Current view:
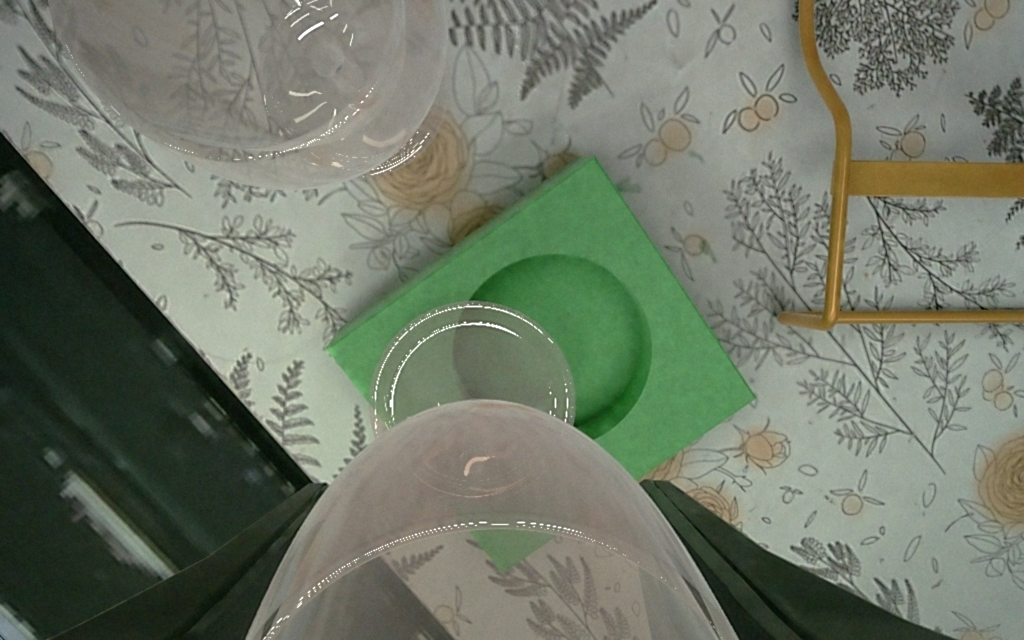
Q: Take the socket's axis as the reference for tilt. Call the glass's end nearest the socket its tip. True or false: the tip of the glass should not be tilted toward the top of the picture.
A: False
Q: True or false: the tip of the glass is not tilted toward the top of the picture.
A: True
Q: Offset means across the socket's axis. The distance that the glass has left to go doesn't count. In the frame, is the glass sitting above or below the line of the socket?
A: Below
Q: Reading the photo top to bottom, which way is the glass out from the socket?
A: Toward the bottom
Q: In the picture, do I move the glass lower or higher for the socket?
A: Move it higher in the picture.
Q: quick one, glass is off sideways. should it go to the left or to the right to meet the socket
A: to the right
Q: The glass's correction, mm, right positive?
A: 28.6 mm
